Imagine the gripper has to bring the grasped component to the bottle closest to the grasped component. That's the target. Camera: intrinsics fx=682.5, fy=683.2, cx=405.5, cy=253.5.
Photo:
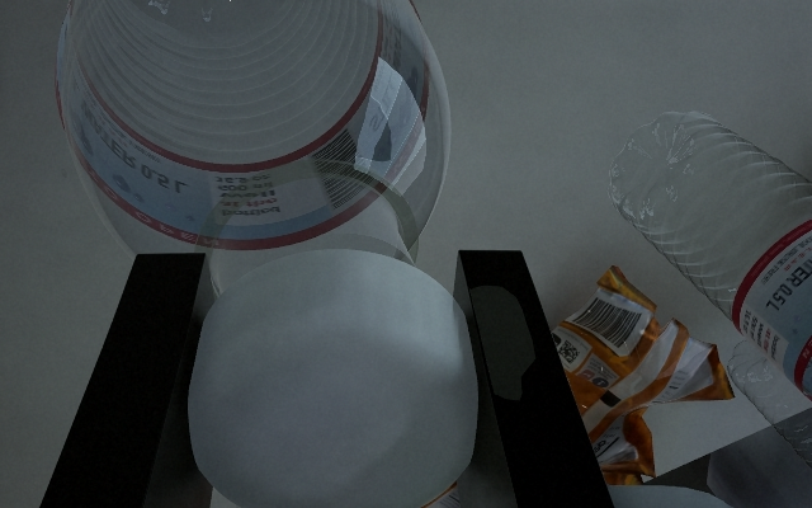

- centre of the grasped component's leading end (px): (337, 358)
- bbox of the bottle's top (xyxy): [224, 233, 423, 387]
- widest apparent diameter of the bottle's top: 203 px
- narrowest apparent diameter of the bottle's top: 146 px
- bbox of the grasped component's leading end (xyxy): [199, 245, 471, 448]
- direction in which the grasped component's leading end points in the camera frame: [-0.07, -0.57, 0.82]
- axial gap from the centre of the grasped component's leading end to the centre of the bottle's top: 6.2 mm
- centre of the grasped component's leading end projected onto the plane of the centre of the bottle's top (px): (325, 319)
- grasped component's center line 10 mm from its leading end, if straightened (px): (360, 432)
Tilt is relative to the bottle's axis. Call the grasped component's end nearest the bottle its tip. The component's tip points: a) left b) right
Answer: b
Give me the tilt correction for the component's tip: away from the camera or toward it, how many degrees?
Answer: Toward the camera, 5°
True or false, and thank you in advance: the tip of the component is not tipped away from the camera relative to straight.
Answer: False
